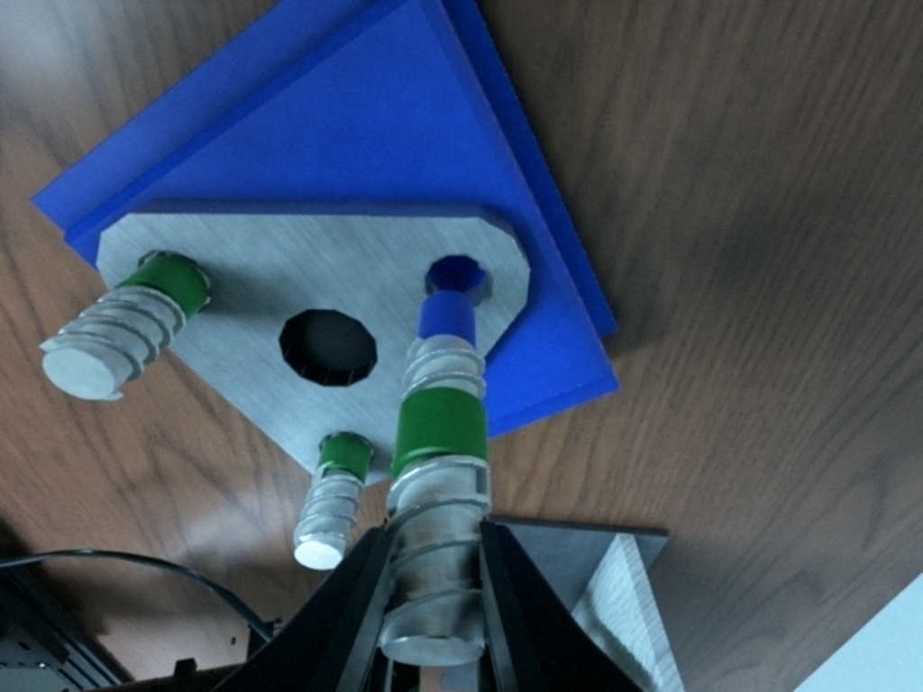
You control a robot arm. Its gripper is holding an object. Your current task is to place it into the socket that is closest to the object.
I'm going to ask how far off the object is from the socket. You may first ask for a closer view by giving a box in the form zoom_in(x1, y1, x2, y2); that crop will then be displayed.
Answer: zoom_in(270, 230, 630, 590)
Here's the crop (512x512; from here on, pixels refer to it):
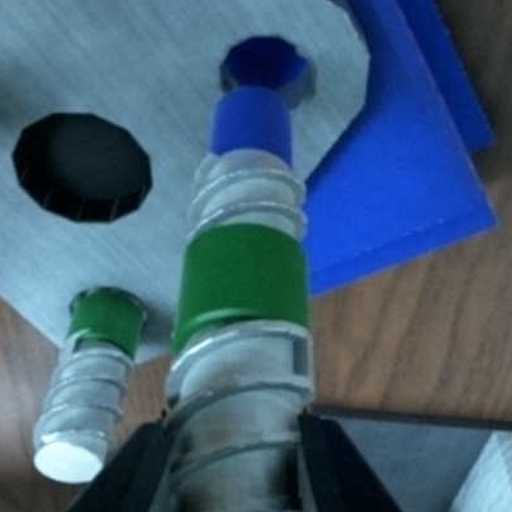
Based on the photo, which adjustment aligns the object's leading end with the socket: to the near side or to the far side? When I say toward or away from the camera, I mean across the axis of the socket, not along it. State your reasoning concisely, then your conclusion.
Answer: Leading end at [252, 110], socket at [265, 80]
Gap along the axis ≈ 17.9 mm
Pushed straight in, it lands at [254, 69]
Its miss has a component of 11.1 px to the near side
Scale that way ≈ 3.95 px/mm
Offset = 11.1 / 3.95 = 2.8 mm
=> far side
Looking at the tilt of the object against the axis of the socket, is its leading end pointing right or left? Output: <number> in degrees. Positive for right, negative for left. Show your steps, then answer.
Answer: Leading end at [252, 110]
50 mm back along its center line: [243, 322]
If it were straight, that would be at [244, 291]
The difference has a component of 0.4 px left
At about 6.92 px/mm, that's 0.4 / 6.92 = 0.1 mm
Its back end leans asin(0.1 / 50) = 0° that way
=> 0
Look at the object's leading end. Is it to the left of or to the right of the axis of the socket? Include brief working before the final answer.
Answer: Leading end at [252, 110], socket at [265, 80]
Gap along the axis ≈ 17.9 mm
Pushed straight in, it lands at [254, 69]
Its miss has a component of 11.5 px left
Scale that way ≈ 4.44 px/mm
Offset = 11.5 / 4.44 = 2.6 mm
=> left
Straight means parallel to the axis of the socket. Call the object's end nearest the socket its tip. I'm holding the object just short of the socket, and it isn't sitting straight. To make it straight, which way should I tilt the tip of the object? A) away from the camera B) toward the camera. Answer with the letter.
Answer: A
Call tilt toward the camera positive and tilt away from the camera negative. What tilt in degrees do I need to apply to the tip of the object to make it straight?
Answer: -8°
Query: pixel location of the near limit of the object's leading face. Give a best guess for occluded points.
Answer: [253, 81]
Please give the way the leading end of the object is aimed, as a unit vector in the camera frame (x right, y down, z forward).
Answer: [0.01, -0.69, 0.73]
